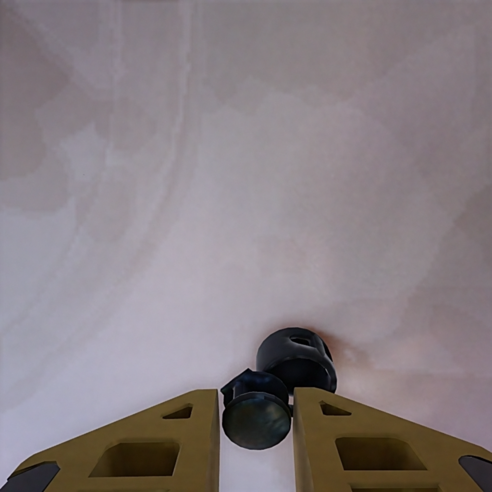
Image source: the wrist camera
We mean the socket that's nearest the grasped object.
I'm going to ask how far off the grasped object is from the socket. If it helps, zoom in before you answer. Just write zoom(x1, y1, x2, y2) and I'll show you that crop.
zoom(180, 260, 410, 490)
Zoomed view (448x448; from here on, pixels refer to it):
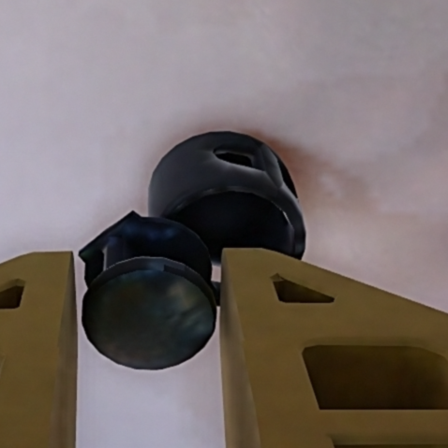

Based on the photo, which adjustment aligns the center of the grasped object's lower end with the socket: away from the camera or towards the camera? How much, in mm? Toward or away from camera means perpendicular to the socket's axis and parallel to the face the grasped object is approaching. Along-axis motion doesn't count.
0.8 mm towards

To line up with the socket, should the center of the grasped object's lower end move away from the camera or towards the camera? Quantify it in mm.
0.8 mm towards

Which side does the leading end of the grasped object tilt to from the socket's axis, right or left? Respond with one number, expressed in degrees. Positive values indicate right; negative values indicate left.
1

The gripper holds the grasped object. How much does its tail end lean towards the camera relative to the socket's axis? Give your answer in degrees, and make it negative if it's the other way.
-1

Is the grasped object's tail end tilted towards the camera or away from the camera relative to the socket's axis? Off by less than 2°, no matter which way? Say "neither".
neither
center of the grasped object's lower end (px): (148, 267)
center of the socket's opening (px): (229, 247)
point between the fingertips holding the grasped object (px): (147, 280)
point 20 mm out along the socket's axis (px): (257, 399)
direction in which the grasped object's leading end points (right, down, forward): [0.00, -0.38, 0.93]
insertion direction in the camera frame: [-0.01, -0.35, 0.94]
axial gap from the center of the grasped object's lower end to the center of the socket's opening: 0.8 mm
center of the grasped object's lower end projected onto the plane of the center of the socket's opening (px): (147, 262)
